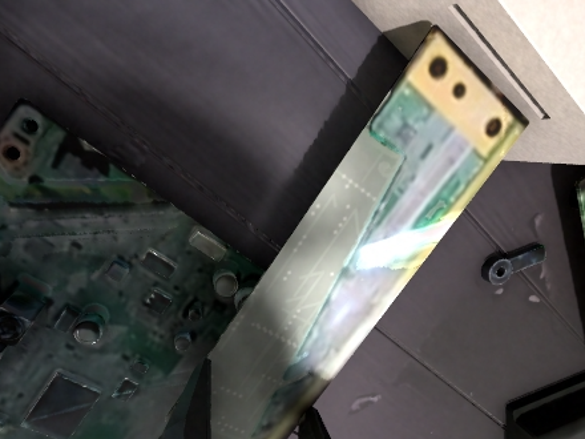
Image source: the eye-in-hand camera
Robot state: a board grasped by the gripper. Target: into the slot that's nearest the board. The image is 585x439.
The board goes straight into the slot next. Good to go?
Not yet. Tilt the board's rear end 4° toward the viewer, pivoting on its leading end. Move the board 2.5 mm to the right and 4.1 mm toward the viewer. Then slide it straight in.
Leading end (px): [485, 75]
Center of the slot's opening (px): [502, 66]
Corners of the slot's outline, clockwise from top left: [447, 7], [456, 2], [551, 118], [541, 119]
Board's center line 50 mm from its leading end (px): [384, 214]
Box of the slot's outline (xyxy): [447, 2, 551, 119]
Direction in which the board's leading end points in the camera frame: [0.55, -0.82, -0.17]
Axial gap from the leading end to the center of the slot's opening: 1.9 mm
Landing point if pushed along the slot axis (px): [489, 69]
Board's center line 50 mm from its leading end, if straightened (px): [385, 213]
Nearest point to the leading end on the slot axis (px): [498, 72]
